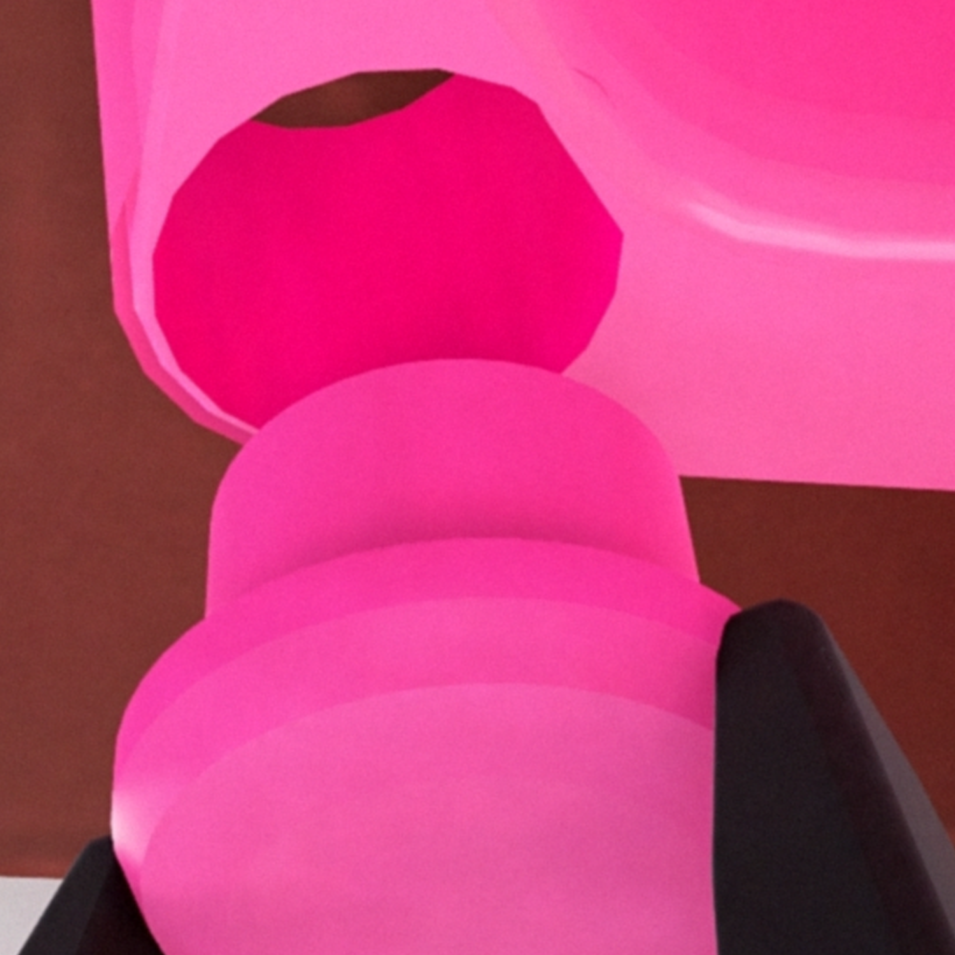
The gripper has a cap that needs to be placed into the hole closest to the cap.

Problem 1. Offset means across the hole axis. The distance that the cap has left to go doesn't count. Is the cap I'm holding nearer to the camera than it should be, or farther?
It's farther than it should be.
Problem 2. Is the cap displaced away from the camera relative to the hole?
Yes
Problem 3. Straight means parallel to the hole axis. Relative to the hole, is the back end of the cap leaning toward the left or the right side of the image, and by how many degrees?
Toward the left side, 6 degrees
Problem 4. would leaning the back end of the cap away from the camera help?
no
